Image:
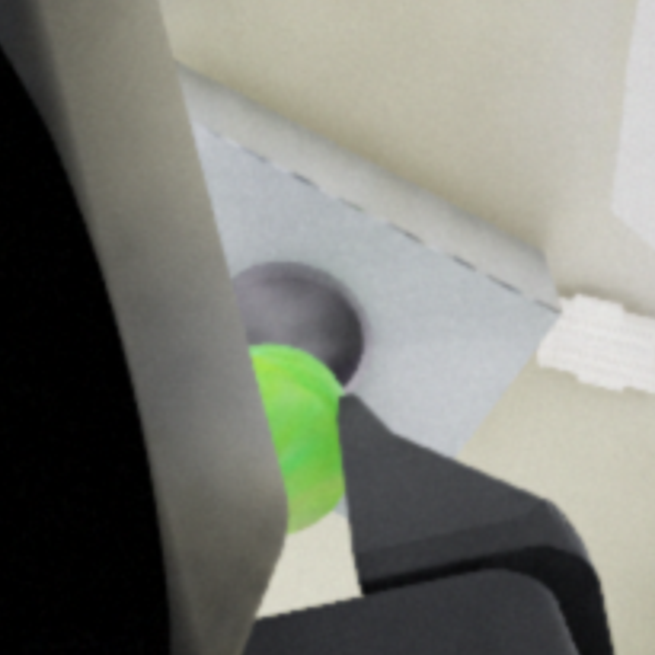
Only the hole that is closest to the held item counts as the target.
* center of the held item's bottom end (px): (271, 415)
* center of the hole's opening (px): (288, 339)
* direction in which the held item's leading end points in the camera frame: [0.07, -0.24, 0.97]
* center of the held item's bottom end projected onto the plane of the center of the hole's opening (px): (285, 371)
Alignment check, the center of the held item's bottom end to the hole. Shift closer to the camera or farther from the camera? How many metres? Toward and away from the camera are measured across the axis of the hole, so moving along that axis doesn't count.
closer, 0.008 m
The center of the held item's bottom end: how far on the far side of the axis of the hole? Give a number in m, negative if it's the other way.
0.008
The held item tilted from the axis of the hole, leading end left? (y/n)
yes
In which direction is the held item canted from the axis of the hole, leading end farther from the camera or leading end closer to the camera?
farther
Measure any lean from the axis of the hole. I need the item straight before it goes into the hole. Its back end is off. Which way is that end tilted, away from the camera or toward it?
Toward the camera.
